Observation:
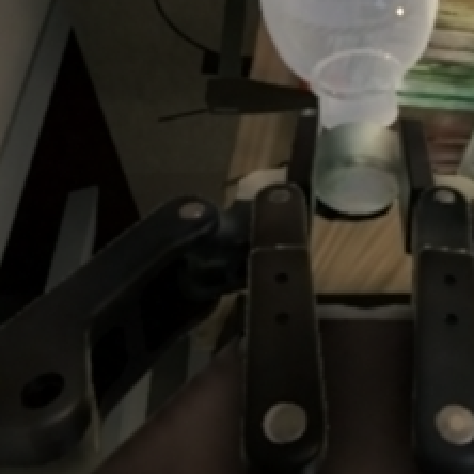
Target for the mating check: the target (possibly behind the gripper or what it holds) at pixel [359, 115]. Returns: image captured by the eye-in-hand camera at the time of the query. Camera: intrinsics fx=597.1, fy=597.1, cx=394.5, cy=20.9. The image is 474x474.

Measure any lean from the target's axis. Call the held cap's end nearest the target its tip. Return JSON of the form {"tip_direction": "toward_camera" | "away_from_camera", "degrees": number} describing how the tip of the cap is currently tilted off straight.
{"tip_direction": "away_from_camera", "degrees": 13}
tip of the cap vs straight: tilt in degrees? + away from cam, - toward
+13°
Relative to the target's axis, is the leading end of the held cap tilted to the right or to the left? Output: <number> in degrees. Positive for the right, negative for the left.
+5
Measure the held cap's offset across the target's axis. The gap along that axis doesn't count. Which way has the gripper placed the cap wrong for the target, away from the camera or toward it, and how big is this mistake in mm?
Away from the camera, 10 mm.
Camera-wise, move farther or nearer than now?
Nearer
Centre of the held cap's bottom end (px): (359, 151)
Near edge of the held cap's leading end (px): (358, 121)
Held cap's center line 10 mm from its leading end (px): (358, 177)
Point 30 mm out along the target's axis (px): (367, 210)
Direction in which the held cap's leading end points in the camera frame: [-0.02, -0.62, 0.79]
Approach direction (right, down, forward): [-0.11, -0.77, 0.63]
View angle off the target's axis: 60°
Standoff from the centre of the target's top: 7 mm
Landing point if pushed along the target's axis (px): (358, 131)
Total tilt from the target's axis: 14°
